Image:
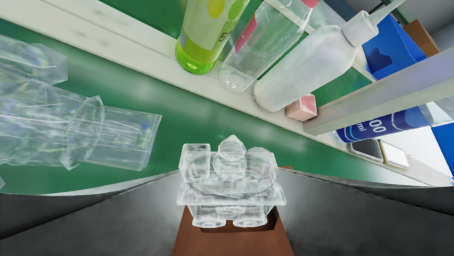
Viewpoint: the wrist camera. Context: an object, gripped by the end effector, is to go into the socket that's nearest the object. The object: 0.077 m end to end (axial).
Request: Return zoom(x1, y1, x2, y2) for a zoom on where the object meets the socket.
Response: zoom(150, 46, 360, 256)
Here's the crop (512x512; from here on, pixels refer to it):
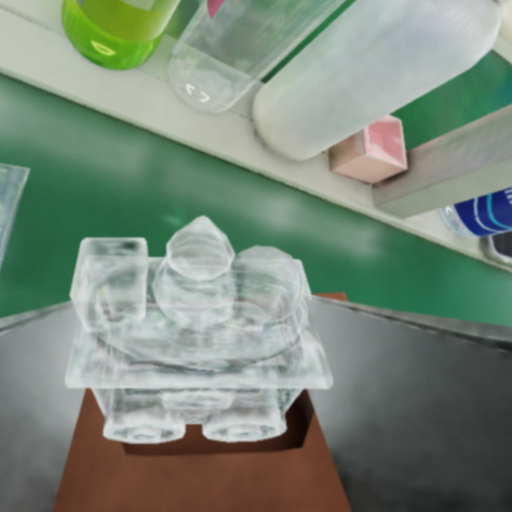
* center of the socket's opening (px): (210, 391)
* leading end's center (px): (192, 383)
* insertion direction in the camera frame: [0.06, 0.81, 0.58]
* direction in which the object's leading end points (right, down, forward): [0.01, 0.70, 0.71]
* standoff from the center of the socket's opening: 3.8 mm
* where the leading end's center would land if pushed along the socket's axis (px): (192, 389)
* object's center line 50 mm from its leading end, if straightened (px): (181, 271)
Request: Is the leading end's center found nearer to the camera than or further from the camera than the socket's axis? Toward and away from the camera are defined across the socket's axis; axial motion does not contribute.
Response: further
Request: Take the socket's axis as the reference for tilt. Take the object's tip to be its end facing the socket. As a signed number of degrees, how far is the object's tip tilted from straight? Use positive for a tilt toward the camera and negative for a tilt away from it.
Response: -10°
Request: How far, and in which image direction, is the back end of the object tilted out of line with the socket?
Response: 3° to the right
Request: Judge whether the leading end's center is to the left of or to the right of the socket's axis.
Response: left
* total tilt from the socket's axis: 10 deg
